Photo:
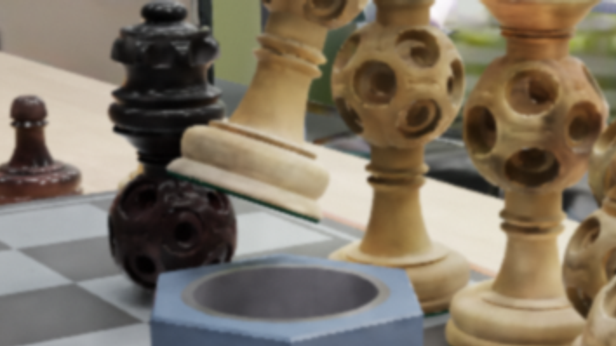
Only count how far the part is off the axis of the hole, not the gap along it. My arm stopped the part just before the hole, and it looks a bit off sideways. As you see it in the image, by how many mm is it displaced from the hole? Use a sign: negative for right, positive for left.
+7.1 mm

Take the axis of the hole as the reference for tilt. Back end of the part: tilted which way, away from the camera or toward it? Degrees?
Away from the camera, 13°

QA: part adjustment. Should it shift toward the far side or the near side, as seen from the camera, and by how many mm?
Near side, 16.0 mm

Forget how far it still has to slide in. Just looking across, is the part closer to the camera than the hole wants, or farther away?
farther away

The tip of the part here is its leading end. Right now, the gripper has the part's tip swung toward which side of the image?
Left
